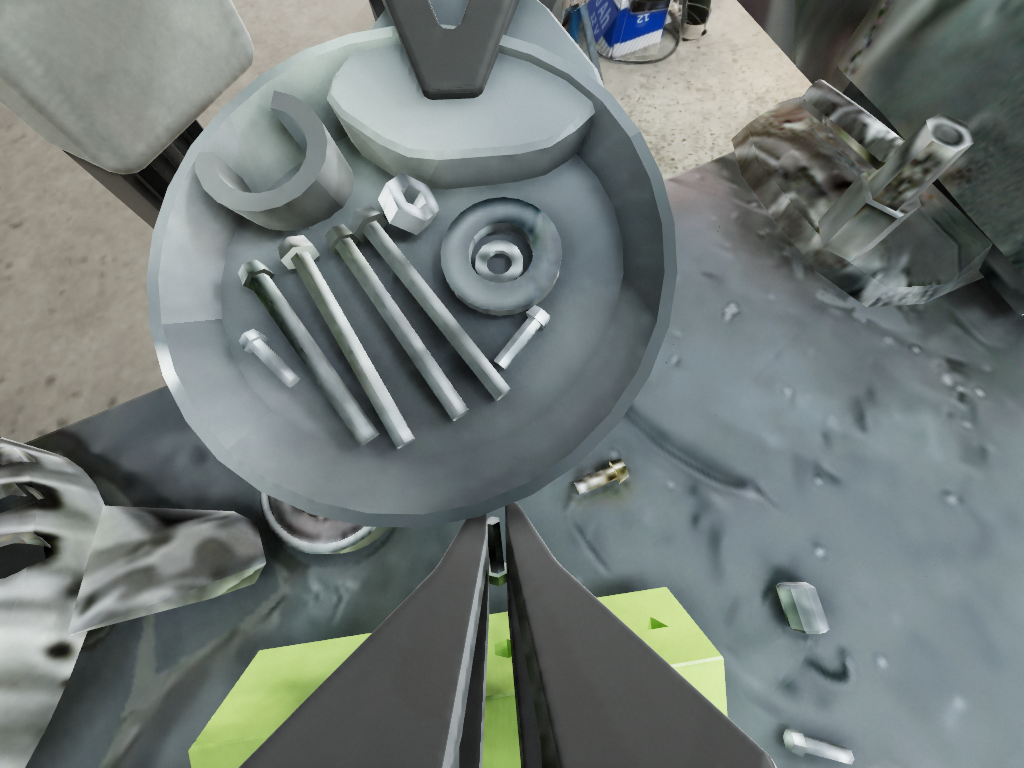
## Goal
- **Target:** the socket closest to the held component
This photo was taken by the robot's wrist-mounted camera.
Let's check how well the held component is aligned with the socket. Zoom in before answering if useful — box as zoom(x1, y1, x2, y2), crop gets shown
zoom(410, 510, 630, 730)
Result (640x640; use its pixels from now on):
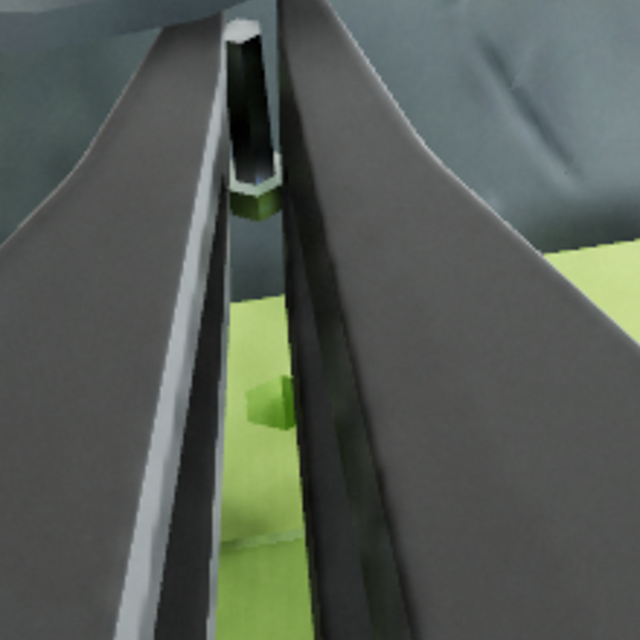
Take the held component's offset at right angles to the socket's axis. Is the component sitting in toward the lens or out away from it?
in
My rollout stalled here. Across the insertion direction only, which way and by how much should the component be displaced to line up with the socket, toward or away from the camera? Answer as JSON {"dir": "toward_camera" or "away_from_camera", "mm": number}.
{"dir": "away_from_camera", "mm": 0.7}
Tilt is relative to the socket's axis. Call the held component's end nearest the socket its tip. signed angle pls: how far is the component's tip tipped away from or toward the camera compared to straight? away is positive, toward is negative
+8°
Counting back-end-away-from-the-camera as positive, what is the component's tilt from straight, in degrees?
-8 degrees
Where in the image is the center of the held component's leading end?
(258, 201)
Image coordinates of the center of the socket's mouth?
(283, 402)
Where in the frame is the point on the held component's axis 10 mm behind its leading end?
(247, 99)
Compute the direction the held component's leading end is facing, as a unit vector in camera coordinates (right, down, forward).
[0.09, 0.97, 0.23]
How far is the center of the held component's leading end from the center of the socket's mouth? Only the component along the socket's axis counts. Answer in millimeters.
19.3 mm
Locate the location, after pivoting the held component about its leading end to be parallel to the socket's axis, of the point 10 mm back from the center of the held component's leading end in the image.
(245, 91)
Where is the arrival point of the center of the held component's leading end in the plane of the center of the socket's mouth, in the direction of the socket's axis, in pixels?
(282, 408)
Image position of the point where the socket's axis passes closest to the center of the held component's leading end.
(259, 196)
